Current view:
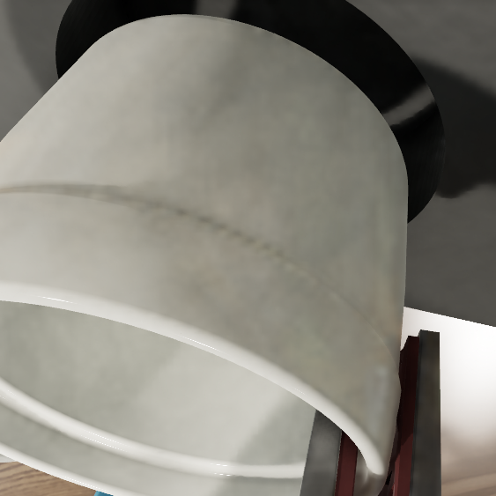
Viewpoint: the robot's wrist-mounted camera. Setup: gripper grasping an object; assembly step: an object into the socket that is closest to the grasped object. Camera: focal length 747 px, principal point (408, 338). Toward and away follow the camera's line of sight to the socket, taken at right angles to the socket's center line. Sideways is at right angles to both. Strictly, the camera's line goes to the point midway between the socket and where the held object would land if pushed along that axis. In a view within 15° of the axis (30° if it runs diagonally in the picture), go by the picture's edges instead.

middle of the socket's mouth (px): (254, 133)

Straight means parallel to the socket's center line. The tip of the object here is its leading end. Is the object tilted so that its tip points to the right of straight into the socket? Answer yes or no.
yes
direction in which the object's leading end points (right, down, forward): [0.17, -0.84, 0.51]
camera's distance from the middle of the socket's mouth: 16.6 cm
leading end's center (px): (246, 155)
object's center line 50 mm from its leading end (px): (168, 356)

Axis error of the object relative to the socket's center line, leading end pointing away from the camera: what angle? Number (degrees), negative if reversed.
+0.7

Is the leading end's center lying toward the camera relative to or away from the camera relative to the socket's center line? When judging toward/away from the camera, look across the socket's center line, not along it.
away

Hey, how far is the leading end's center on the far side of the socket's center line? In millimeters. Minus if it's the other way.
+4.2
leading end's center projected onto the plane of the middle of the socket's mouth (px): (249, 145)
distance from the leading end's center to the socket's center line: 4.2 mm
